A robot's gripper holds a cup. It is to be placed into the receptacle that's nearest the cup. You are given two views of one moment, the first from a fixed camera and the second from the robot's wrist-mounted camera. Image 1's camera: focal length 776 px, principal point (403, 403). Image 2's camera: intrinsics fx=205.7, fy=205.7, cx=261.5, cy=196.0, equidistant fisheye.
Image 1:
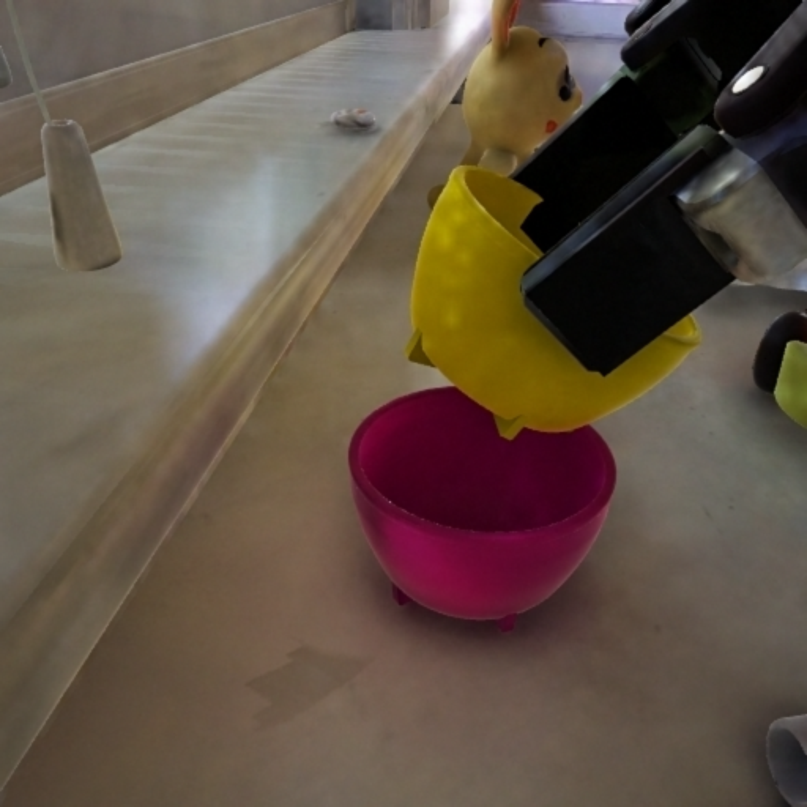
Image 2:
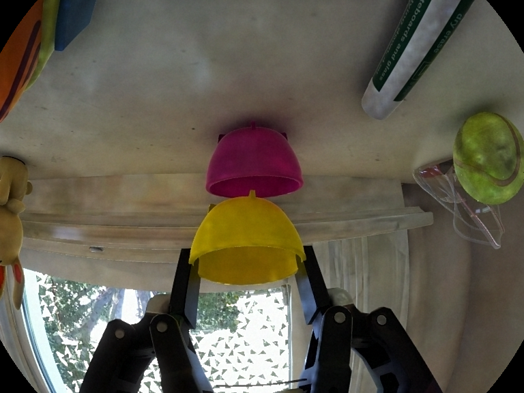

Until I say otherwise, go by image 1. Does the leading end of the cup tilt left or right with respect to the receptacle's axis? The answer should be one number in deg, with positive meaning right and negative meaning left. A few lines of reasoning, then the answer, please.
Leading end at (485, 378)
10 mm back along its center line: (511, 343)
If it were straight, that would be at (489, 337)
The difference has a component of 22.5 px right
At about 4.74 px/mm, that's 22.5 / 4.74 = 4.7 mm
Its tail end leans asin(4.7 / 10) = 28° that way, so its leading end points left
Answer: -28
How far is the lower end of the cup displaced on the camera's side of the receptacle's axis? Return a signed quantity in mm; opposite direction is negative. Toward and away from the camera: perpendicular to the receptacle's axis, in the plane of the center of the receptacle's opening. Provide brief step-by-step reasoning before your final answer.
Image 1: leading end at (485, 378), receptacle at (481, 450)
Image 2: leading end at (245, 214), receptacle at (254, 189)
Let g be the gap along the axis, d the offset away from image 1's camera, and s the offset to the right in image 1
s ≈ -0.6 mm
In image 1 it looks 15.7 mm out along the axis: 0.82 g + 0.57 d = 15.7
In image 2 it looks -6.1 mm across the axis (right is positive): -0.99 d + 0.16 s = -6.1
Solving: g = 14.9 mm, d = 6.1 mm
Answer: -6.1
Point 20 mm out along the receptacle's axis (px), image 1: (488, 371)
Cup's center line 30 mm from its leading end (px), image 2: (247, 262)
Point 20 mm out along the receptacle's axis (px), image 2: (256, 222)
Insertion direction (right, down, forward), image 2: [-0.05, -0.98, 0.20]
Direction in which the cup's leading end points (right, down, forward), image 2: [-0.08, -0.76, 0.64]
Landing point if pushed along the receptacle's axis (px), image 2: (244, 189)
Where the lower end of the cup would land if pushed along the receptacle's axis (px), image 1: (480, 435)
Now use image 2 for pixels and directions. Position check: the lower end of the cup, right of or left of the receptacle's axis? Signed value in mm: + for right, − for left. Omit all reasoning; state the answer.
-6.1
